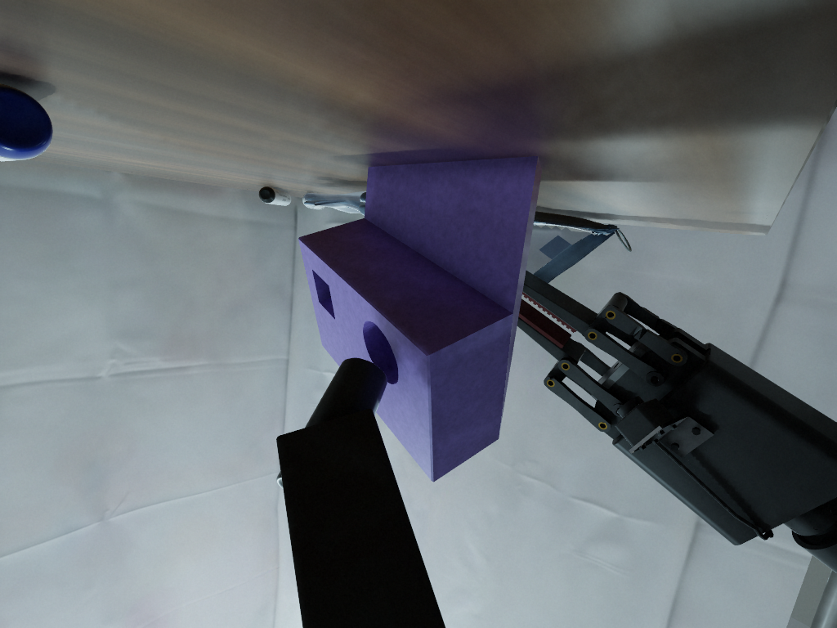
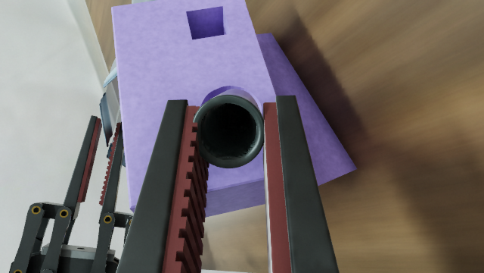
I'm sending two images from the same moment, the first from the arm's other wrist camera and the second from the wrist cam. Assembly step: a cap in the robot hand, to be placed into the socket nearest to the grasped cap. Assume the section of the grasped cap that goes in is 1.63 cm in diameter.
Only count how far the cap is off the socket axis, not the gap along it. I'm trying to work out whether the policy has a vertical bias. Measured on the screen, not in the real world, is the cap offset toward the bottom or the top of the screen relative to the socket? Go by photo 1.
Bottom
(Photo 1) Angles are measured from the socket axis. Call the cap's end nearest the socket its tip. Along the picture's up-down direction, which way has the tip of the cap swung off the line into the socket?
Upward
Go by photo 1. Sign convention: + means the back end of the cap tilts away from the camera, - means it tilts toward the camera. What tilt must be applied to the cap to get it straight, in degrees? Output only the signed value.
+20.7
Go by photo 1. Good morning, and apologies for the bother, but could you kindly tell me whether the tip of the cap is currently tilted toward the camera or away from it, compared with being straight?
Away
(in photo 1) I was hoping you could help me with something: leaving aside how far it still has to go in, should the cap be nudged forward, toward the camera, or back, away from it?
back
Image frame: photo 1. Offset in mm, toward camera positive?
4 mm
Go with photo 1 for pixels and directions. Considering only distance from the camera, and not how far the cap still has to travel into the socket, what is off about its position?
It is too close to the camera
